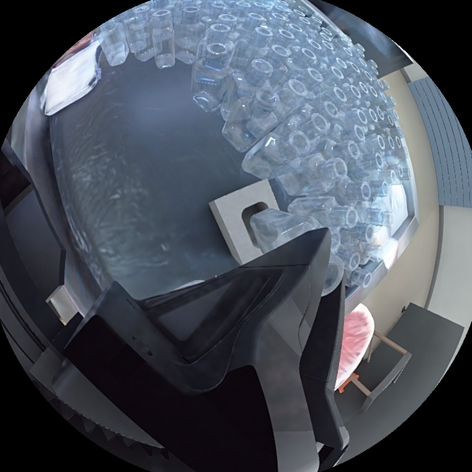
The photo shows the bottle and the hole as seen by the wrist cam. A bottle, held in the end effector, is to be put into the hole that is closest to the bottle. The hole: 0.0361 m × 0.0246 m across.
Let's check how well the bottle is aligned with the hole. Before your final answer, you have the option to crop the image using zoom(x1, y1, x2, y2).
zoom(200, 140, 380, 320)
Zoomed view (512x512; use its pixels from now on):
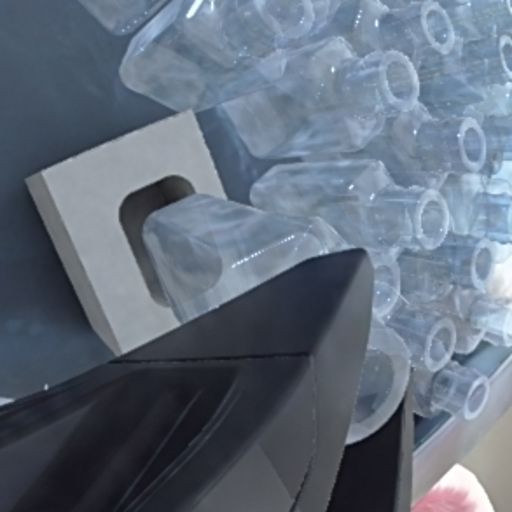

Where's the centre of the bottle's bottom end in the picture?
(193, 258)

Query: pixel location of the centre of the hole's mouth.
(173, 242)

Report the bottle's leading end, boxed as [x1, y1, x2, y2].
[142, 193, 241, 319]

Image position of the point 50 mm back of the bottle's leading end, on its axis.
(268, 315)

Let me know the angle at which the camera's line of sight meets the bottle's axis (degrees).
21 deg

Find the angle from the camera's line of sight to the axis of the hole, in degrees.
23 deg

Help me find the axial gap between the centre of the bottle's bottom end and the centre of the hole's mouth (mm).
5.2 mm

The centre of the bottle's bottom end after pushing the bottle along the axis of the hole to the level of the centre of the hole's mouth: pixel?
(186, 256)

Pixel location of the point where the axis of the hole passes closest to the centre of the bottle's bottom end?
(180, 243)

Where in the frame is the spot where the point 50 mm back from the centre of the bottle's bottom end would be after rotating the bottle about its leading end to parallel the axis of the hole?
(301, 290)

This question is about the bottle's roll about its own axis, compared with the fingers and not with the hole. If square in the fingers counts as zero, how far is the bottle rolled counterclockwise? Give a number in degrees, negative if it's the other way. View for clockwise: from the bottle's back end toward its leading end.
-10

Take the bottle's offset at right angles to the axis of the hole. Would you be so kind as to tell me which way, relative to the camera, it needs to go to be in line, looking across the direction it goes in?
Toward the camera

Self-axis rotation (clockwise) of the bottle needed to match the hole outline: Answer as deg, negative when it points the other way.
1

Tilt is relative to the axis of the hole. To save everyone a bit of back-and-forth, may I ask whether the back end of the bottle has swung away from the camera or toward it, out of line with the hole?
Toward

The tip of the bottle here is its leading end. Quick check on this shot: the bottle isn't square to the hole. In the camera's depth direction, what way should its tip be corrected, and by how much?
Toward the camera, 6°
